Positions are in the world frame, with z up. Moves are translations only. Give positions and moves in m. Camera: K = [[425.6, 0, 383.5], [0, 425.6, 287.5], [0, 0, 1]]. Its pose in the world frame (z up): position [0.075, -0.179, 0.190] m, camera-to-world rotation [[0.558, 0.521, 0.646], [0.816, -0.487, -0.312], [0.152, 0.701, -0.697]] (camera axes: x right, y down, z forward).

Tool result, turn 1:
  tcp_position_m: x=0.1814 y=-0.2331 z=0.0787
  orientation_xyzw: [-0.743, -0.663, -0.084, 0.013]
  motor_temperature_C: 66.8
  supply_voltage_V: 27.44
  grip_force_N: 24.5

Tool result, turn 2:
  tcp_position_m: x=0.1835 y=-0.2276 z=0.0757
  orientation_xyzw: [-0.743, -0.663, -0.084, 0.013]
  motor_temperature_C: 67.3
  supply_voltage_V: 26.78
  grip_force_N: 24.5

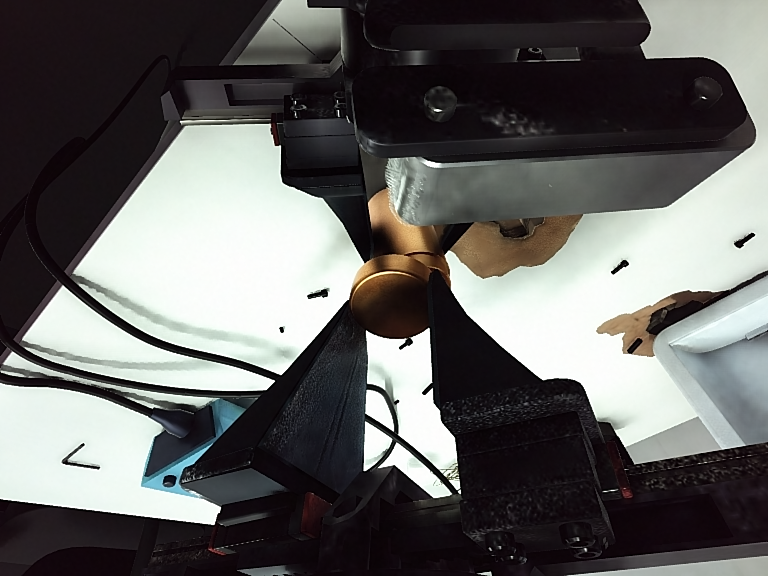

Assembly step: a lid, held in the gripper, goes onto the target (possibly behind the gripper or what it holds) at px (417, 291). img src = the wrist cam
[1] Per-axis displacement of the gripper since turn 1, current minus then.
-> x=0.0021 y=0.0055 z=-0.0030
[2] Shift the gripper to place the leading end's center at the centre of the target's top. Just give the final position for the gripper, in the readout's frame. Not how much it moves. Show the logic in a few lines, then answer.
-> Now at x=0.1835 y=-0.2276 z=0.0757
Move by x=0.0221 y=0.0008 z=-0.0151
x: 0.1835 + 0.0221 = 0.2056
y: -0.2276 + 0.0008 = -0.2268
z: 0.0757 - 0.0151 = 0.0606
Final answer: x=0.2056 y=-0.2268 z=0.0606
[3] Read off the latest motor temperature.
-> 67.3 C
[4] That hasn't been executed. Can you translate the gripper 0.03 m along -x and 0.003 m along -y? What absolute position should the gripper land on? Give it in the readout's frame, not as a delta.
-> x=0.1535 y=-0.2306 z=0.0757
